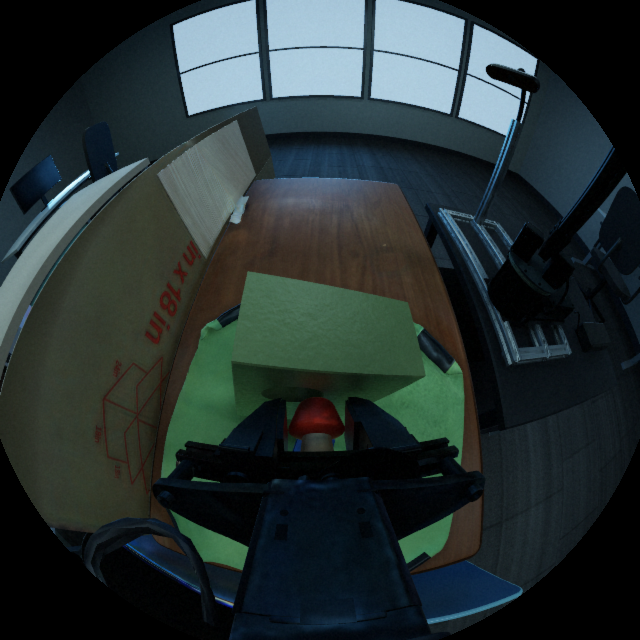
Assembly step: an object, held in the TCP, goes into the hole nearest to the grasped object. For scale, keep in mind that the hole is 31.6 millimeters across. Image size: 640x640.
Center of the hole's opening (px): x=292, y=395
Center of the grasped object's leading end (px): x=315, y=401
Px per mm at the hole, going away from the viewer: 0.5
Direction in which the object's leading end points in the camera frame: [-0.03, -0.68, 0.73]
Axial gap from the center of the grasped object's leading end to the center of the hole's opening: 3.3 mm
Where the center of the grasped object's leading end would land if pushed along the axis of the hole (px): x=315, y=395

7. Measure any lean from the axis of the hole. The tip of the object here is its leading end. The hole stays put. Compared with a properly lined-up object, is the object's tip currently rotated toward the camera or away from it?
The tip is rotated 15° away from the camera.

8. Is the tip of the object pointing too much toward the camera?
No
